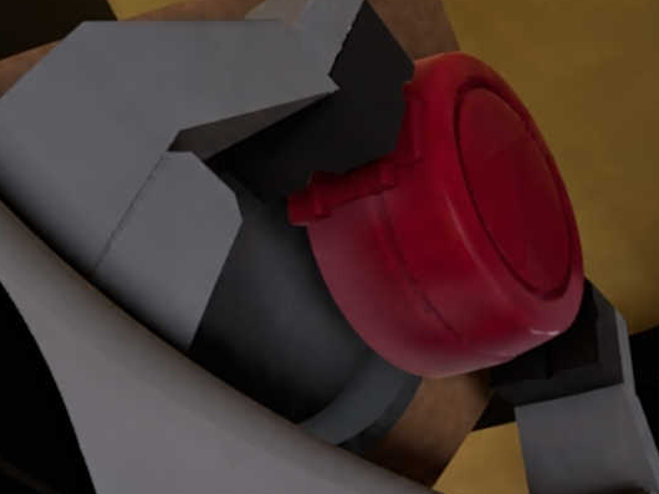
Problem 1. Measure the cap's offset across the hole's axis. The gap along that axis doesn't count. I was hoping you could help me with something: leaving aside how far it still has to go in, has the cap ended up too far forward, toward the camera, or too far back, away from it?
back
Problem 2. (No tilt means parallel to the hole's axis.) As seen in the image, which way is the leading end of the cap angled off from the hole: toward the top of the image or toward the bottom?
bottom
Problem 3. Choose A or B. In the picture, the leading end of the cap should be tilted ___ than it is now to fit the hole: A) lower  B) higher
B
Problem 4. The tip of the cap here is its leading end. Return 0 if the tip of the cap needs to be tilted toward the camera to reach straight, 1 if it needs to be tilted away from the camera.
1
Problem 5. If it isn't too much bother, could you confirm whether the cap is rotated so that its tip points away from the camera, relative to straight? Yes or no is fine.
No
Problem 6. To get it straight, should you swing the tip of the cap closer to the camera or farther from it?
farther
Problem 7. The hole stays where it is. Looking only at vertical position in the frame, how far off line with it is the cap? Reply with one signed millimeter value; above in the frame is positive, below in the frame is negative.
+9.4 mm
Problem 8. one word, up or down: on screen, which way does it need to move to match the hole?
down
